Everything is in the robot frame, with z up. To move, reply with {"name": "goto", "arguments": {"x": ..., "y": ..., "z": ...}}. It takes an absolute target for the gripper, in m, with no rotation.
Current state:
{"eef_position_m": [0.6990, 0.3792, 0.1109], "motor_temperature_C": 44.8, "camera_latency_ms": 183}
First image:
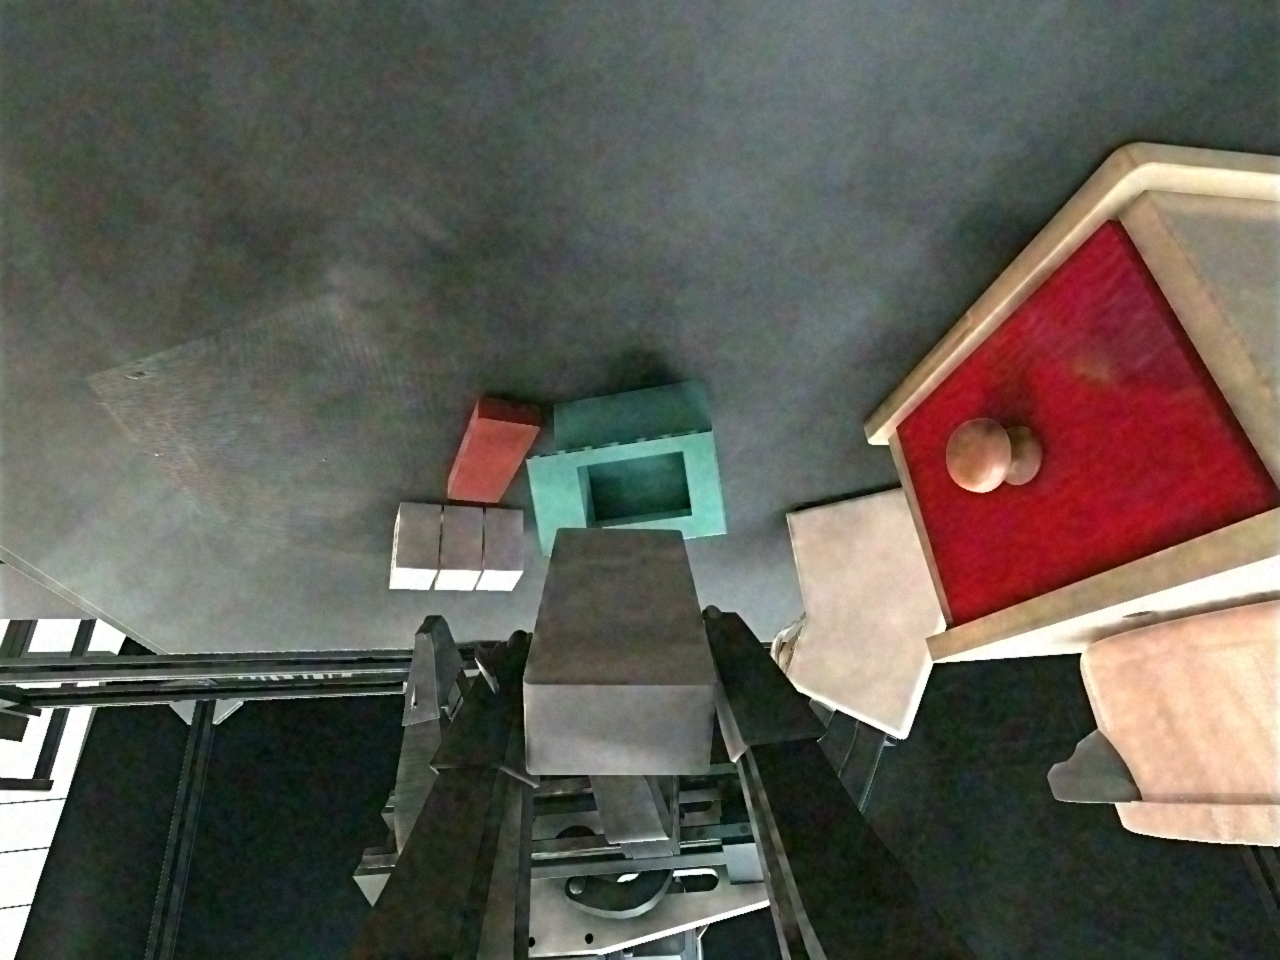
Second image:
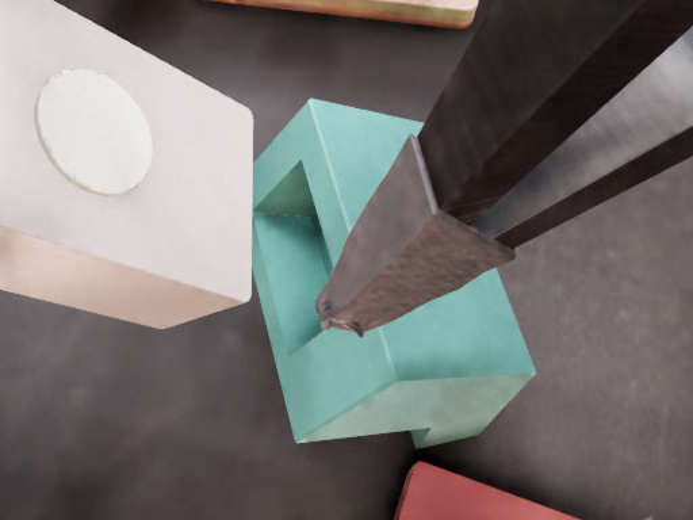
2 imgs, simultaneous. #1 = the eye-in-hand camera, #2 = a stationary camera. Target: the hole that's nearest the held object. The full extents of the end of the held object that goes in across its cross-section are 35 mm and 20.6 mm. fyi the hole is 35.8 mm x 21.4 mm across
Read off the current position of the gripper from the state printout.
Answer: [0.6990, 0.3792, 0.1109]
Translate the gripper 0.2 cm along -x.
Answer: {"name": "goto", "arguments": {"x": 0.6970, "y": 0.3792, "z": 0.1109}}
